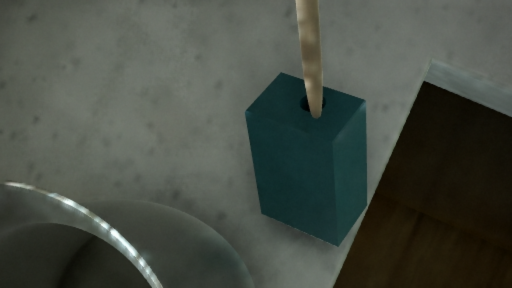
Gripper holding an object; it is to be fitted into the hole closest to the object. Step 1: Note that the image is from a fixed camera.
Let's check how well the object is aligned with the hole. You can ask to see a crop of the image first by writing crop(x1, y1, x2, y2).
crop(270, 80, 390, 200)
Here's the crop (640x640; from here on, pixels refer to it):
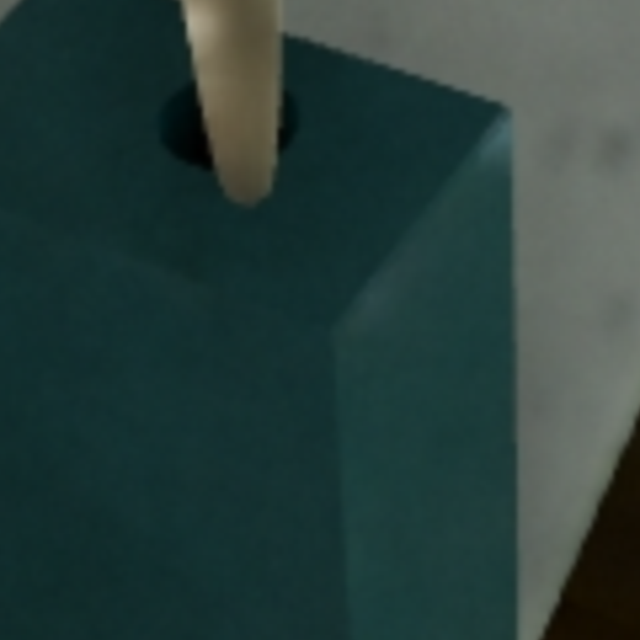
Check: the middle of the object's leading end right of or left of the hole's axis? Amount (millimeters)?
right, 0.8 mm
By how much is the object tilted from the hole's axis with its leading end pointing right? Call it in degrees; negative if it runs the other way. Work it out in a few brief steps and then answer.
Leading end at [248, 196]
10 mm back along its center line: [236, 53]
If it were straight, that would be at [237, 54]
The difference has a component of 0.9 px left
At about 19.34 px/mm, that's 0.9 / 19.34 = 0.0 mm
Its rear end leans asin(0.0 / 10) = 0° that way
Answer: 0
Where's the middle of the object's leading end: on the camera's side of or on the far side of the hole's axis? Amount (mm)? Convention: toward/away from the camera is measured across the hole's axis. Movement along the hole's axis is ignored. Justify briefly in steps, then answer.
Leading end at [248, 196], hole at [228, 121]
Gap along the axis ≈ 2.2 mm
Pushed straight in, it lands at [250, 225]
Its miss has a component of 105.1 px towards the camera
Scale that way ≈ 12.3 px/mm
Offset = 105.1 / 12.3 = 8.5 mm
Answer: camera's side, 8.5 mm
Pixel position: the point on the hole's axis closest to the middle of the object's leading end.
[226, 92]
